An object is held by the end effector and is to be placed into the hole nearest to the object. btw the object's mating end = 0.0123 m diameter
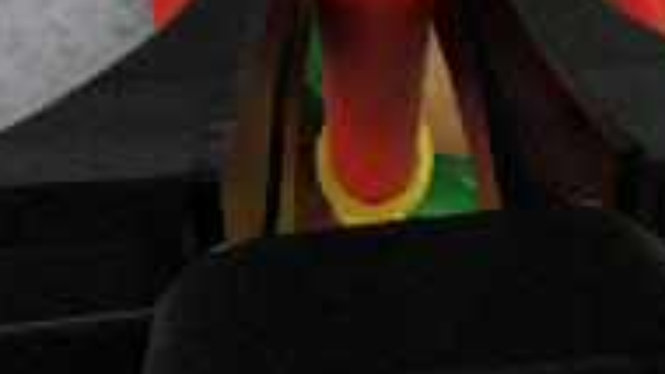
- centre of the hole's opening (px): [374, 154]
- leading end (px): [372, 173]
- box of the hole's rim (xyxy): [329, 105, 419, 206]
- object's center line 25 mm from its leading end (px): [373, 118]
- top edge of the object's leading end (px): [372, 139]
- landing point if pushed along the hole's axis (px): [372, 181]
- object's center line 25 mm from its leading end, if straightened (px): [372, 151]
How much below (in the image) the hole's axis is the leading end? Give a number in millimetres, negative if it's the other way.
4.9
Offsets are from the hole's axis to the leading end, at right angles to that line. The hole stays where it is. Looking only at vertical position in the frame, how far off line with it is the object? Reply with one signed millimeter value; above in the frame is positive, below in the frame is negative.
-4.9 mm
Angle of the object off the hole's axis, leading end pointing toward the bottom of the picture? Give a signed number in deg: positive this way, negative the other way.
12
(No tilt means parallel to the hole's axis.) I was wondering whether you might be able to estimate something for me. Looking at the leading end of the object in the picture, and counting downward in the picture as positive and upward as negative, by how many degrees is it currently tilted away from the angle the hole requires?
+12°
